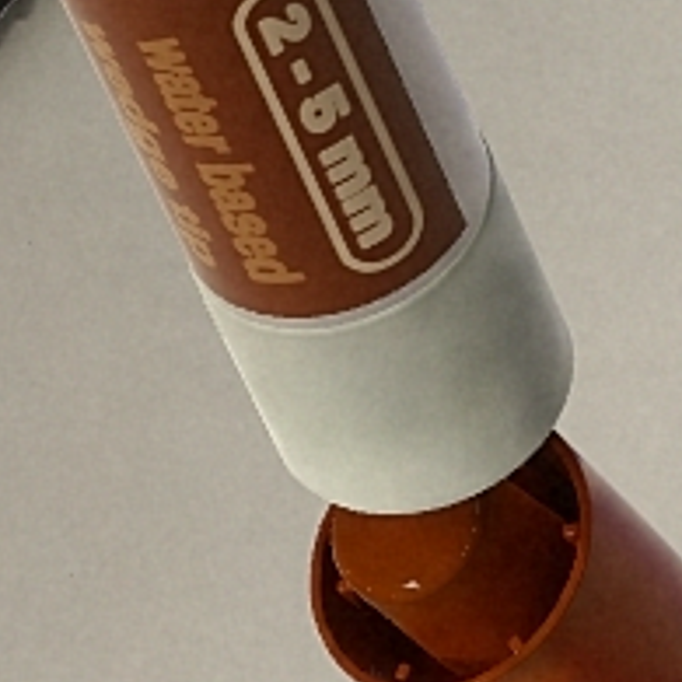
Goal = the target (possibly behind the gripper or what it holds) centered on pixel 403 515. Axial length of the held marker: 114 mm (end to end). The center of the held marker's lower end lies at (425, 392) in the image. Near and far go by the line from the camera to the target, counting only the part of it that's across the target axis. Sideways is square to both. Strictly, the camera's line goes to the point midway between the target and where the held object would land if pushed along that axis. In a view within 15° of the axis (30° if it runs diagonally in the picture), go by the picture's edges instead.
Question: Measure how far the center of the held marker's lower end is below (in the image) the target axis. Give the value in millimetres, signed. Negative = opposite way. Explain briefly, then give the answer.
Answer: Leading end at (425, 392), target at (403, 515)
Gap along the axis ≈ 4.3 mm
Pushed straight on, it lands at (462, 421)
Its miss has a component of 110.8 px up in the image
Scale that way ≈ 17.83 px/mm
Offset = 110.8 / 17.83 = 6.2 mm
So: -6.2
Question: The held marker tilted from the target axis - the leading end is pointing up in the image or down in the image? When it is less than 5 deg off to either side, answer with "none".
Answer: Down
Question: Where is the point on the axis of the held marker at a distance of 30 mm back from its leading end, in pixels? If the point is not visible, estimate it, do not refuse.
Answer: (264, 44)
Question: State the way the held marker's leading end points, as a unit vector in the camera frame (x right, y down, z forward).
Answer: [0.23, 0.61, 0.76]
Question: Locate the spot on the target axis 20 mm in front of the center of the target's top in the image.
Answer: (225, 382)
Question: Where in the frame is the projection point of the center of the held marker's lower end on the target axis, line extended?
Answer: (365, 487)
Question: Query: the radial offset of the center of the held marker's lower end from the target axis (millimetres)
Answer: 6.3 mm
